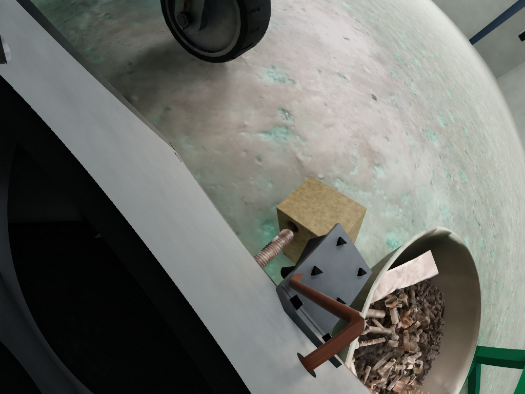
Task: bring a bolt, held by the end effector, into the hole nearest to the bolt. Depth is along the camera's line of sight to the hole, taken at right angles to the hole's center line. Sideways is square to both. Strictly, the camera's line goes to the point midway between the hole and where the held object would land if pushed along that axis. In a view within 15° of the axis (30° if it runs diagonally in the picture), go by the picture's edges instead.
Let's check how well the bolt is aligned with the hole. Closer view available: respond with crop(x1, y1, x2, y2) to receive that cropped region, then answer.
crop(220, 210, 320, 310)
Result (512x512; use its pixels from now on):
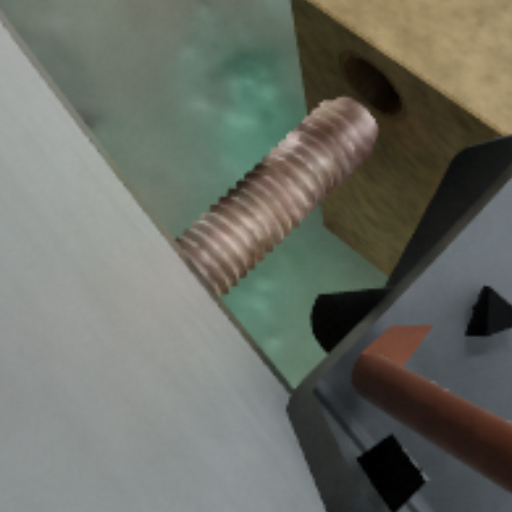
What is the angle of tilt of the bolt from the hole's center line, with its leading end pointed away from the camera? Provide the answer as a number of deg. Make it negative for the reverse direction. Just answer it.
+3.1
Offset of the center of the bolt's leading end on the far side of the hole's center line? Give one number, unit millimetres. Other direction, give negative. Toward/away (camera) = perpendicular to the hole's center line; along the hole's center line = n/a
+2
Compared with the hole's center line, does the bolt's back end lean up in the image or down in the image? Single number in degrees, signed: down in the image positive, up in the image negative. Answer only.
0.0
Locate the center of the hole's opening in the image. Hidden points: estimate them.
(372, 85)
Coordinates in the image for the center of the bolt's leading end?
(357, 117)
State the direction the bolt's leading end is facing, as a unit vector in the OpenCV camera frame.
[0.70, -0.57, 0.43]
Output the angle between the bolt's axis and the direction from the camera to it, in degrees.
65.2 degrees
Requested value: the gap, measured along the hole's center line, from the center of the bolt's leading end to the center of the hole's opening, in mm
5 mm
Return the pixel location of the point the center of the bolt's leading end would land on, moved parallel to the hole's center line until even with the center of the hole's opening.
(376, 98)
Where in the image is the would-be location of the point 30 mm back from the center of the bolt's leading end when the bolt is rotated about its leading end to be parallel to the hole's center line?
(226, 242)
